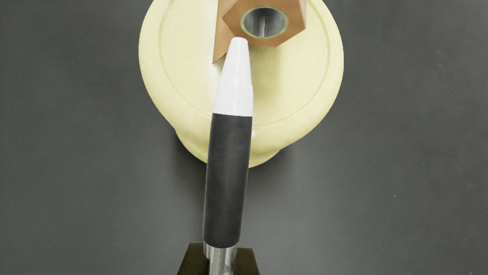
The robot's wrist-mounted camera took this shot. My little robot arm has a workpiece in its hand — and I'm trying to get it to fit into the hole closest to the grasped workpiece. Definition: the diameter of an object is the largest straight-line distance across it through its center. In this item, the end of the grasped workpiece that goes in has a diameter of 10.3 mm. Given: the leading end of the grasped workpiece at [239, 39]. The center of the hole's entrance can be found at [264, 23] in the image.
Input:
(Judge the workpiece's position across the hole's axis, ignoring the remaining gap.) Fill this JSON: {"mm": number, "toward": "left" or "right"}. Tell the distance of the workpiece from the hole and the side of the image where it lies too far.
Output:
{"mm": 6, "toward": "left"}
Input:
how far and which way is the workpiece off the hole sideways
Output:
6 mm left
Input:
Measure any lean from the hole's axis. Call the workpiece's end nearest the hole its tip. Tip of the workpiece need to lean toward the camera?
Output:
No
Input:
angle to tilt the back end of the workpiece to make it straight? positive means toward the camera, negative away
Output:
+18°
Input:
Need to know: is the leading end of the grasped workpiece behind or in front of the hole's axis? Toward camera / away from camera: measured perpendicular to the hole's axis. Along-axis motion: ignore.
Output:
In front
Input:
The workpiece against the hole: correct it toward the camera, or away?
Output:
away
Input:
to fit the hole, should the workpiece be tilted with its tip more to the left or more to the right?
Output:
left
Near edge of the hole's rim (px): [266, 7]
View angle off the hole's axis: 52°
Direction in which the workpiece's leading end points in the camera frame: [0.10, -0.99, -0.14]
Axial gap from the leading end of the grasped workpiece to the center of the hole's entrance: 7 mm
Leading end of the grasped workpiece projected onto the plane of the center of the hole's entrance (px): [241, 14]
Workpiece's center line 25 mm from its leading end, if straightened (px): [232, 138]
